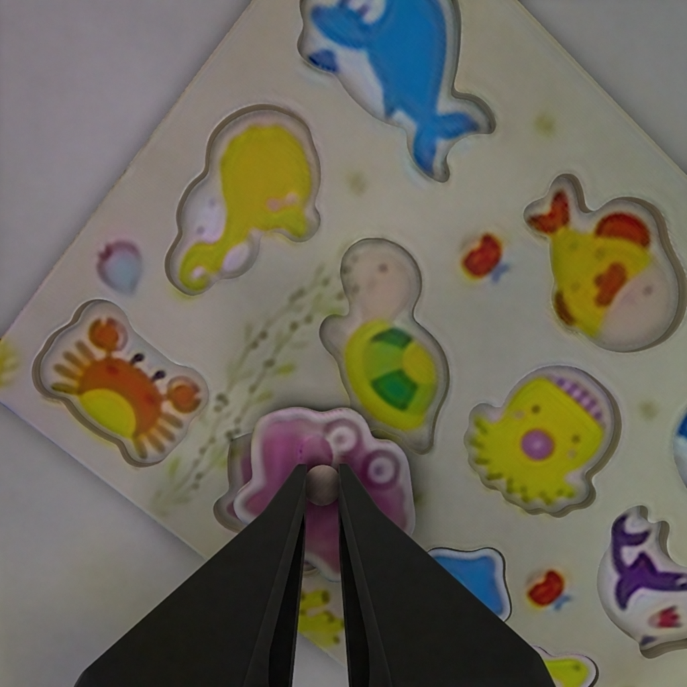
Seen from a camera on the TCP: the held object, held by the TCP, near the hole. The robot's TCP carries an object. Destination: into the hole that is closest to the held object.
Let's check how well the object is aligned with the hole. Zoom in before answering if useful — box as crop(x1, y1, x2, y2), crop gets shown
crop(180, 240, 560, 620)
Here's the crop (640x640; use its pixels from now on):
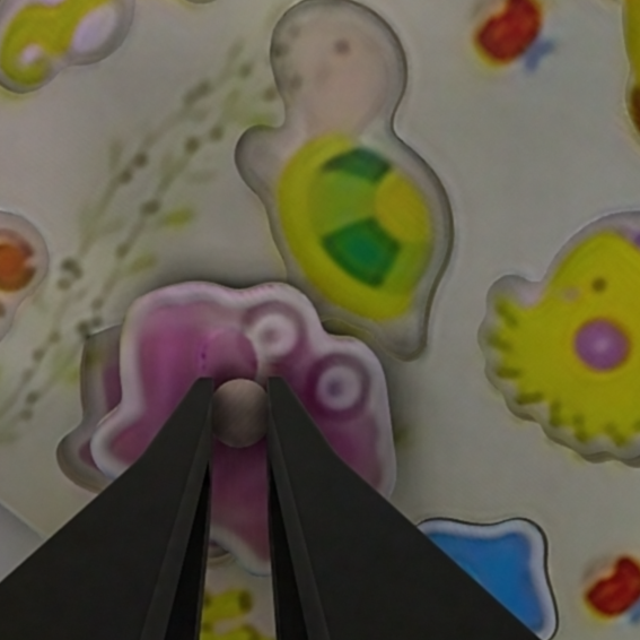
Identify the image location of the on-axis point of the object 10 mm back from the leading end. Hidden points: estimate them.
[250, 428]
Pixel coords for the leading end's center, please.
[249, 410]
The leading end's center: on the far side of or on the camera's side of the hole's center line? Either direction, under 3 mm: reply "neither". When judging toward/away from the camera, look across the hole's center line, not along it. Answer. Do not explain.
camera's side
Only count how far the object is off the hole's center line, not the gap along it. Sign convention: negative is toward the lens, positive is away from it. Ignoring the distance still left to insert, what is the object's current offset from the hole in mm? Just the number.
-13
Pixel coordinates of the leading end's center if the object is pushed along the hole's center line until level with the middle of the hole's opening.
[250, 387]
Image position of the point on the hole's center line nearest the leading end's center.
[194, 463]
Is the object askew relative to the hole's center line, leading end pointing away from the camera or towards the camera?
away
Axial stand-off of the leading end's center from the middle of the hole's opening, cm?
1.0 cm
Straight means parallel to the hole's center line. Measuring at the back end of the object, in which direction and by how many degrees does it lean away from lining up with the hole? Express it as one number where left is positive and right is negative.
-2.1°
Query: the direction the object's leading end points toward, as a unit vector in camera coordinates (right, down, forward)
[-0.08, 0.05, 1.00]
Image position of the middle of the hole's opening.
[199, 437]
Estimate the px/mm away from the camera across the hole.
4.1
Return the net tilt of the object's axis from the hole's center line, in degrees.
10.4°
